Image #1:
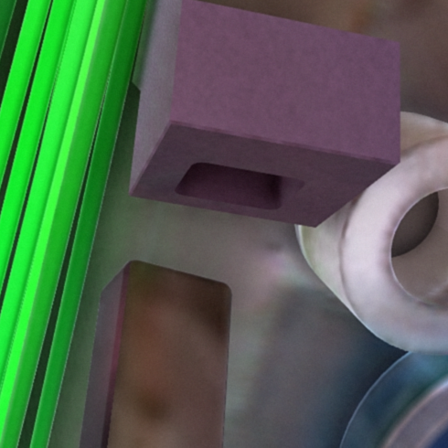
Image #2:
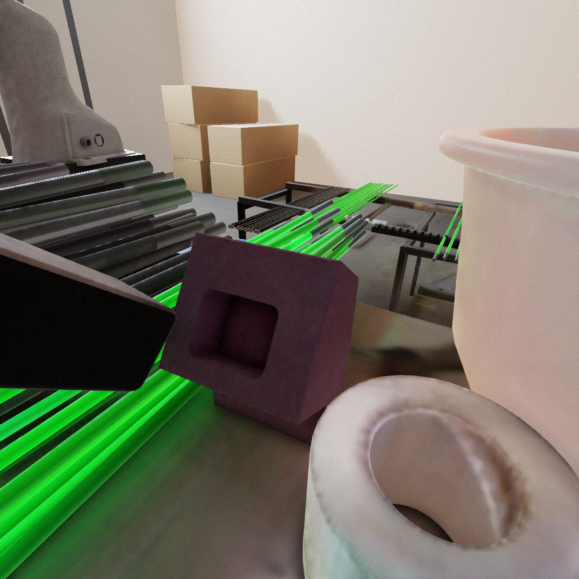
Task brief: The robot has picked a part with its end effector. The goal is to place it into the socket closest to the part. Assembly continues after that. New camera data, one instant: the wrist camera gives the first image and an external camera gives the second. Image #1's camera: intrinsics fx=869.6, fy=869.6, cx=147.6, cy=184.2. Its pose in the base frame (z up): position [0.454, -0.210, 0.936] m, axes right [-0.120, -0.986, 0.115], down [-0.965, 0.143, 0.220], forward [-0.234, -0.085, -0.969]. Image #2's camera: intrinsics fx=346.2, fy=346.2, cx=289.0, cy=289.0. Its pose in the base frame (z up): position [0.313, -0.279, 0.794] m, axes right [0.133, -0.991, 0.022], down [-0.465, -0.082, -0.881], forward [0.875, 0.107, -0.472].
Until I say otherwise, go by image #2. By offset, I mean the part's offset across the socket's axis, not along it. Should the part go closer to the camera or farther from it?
Closer
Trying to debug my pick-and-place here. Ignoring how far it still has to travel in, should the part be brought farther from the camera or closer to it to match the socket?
Closer
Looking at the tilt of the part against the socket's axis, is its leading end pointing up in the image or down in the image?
Down
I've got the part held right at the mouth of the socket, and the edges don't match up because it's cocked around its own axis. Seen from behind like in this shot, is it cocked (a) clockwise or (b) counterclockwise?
a
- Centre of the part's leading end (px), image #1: [166, 283]
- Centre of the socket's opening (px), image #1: [237, 187]
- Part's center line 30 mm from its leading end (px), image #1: [153, 407]
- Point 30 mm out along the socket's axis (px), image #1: [229, 305]
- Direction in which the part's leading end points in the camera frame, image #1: [0.10, -0.86, 0.50]
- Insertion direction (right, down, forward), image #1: [0.10, -0.93, 0.36]
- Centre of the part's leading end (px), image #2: [129, 332]
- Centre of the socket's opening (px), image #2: [231, 332]
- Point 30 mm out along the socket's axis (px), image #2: [166, 330]
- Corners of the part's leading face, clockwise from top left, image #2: [118, 280], [183, 315], [142, 393], [81, 348]
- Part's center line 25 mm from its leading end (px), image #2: [34, 311]
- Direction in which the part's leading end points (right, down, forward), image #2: [0.34, 0.28, 0.90]
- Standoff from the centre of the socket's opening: 25.8 mm
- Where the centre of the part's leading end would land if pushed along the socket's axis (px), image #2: [190, 333]
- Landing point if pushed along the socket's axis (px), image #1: [175, 183]
